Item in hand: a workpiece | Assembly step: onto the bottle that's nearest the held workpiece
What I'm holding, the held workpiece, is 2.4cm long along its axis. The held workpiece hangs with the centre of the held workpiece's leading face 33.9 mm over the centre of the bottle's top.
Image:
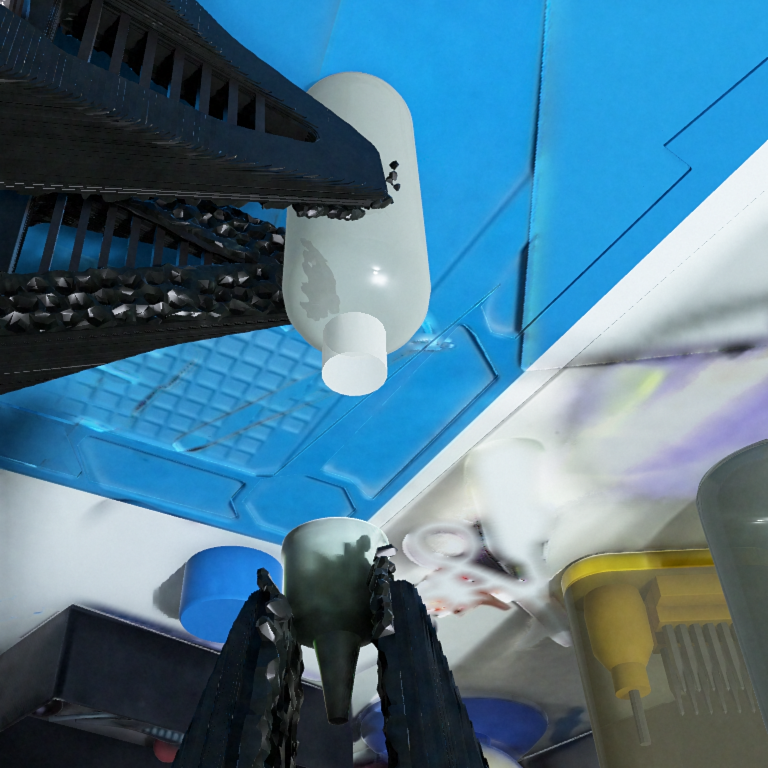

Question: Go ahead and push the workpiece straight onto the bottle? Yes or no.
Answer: No. Move the workpiece 0.003 m right and 0.002 m away from the camera. Then guide it straight on.
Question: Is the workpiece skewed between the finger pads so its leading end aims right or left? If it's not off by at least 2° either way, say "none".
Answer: none
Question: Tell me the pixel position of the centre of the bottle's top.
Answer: (354, 374)
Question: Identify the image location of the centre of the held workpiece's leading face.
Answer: (335, 546)
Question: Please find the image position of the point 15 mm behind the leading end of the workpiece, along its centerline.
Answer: (337, 650)
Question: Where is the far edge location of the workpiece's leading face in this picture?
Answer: (336, 574)
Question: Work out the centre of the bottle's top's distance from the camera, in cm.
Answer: 14.3 cm
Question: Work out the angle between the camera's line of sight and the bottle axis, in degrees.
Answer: 47
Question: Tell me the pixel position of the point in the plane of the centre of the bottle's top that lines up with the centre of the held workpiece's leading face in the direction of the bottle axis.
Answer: (336, 366)
